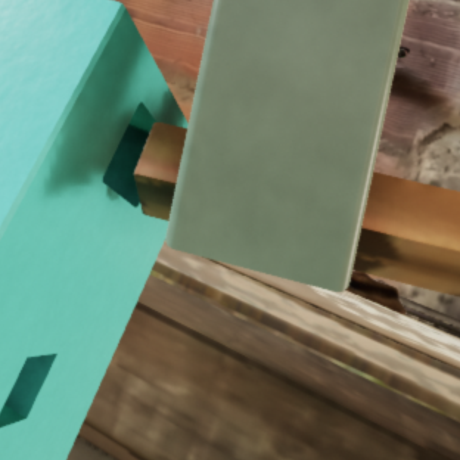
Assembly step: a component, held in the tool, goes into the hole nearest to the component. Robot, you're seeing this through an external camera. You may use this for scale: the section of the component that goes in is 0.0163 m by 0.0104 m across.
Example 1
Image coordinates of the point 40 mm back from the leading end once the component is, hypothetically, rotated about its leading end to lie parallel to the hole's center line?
[381, 264]

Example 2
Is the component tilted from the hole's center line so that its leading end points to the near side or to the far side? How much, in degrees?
Near side, 5°

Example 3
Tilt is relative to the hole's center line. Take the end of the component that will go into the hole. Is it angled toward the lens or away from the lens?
Toward the lens

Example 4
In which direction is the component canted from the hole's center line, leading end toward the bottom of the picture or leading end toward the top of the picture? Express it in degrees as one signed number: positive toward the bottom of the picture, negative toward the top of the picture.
8

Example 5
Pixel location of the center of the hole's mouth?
[138, 158]

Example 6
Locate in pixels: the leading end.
[145, 169]

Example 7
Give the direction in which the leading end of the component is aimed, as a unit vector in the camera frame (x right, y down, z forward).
[-0.96, -0.21, 0.20]

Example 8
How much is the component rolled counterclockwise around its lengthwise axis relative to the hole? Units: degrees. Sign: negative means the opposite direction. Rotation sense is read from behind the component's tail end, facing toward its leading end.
-14

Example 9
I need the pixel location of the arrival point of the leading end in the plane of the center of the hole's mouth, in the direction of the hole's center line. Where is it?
[116, 157]

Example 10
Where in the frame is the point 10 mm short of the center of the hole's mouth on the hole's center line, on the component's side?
[185, 177]

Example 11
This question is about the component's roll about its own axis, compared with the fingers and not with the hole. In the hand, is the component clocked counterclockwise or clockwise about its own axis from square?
Clockwise

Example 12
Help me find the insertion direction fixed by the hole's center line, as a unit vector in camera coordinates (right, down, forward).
[-0.90, -0.32, 0.30]

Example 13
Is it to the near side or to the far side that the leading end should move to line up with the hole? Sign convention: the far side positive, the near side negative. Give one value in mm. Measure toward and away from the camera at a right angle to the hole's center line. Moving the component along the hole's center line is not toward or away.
9.7

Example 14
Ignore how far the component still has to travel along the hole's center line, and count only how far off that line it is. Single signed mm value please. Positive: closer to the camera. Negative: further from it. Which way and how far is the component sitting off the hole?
9.7

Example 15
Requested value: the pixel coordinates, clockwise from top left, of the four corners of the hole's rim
[141, 99], [169, 140], [137, 208], [99, 182]
